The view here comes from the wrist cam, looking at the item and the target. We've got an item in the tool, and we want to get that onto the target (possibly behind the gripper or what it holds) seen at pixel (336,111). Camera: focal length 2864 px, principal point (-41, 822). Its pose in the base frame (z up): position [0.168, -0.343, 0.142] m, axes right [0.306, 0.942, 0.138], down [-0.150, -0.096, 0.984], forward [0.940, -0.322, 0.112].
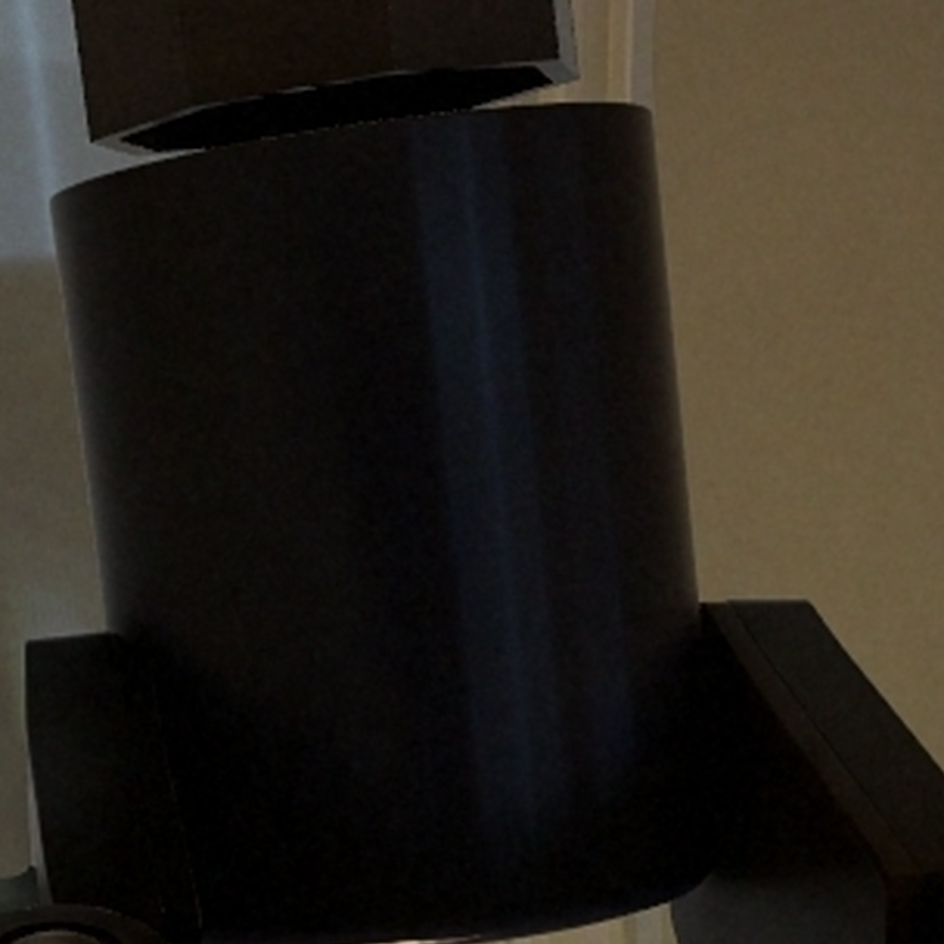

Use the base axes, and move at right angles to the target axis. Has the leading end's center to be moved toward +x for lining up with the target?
yes
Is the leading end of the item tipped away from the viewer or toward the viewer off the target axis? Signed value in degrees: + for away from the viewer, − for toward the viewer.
0
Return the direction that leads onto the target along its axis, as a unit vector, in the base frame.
[0.00, 0.00, -1.00]
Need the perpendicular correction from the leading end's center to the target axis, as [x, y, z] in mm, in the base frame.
[1.9, -0.5, 0.0]
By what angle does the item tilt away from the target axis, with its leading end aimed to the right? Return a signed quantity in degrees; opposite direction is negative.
0
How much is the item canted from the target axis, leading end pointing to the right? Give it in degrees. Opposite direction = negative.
0
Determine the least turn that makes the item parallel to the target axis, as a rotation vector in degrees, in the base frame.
[0, 0, 0]
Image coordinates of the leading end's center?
(345, 158)
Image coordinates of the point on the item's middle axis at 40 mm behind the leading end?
(423, 841)
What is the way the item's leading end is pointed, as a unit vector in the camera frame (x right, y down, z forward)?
[-0.13, -0.99, -0.11]
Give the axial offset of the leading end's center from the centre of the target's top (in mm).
3 mm
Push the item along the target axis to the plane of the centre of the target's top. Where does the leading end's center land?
(339, 107)
